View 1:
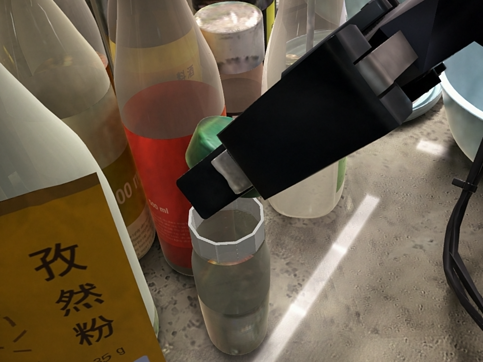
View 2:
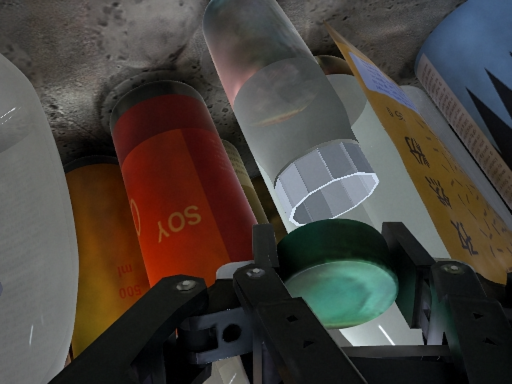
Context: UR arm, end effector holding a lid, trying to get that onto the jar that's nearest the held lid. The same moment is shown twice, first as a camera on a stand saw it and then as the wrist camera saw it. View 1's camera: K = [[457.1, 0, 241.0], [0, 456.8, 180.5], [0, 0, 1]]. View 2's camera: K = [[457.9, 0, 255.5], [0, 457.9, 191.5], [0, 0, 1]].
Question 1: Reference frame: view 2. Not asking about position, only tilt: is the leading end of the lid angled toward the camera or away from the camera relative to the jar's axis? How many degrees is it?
Away, 25°

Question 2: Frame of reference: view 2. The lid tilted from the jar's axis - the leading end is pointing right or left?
Right

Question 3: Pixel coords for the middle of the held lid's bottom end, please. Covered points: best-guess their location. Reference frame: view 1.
(227, 170)

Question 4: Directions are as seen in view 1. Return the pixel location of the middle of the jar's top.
(225, 215)

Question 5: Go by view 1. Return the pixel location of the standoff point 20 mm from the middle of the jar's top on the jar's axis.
(221, 184)

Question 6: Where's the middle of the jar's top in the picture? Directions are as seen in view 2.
(334, 200)

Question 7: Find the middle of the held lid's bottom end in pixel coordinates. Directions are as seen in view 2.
(328, 257)

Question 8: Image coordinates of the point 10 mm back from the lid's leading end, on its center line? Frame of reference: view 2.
(332, 280)

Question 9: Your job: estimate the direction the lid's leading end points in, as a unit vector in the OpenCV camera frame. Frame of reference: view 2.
[-0.03, -0.67, 0.74]

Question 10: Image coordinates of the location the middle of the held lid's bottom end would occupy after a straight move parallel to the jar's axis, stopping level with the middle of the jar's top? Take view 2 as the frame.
(306, 212)

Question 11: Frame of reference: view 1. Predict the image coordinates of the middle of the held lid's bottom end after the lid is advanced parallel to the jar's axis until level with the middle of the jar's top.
(231, 198)
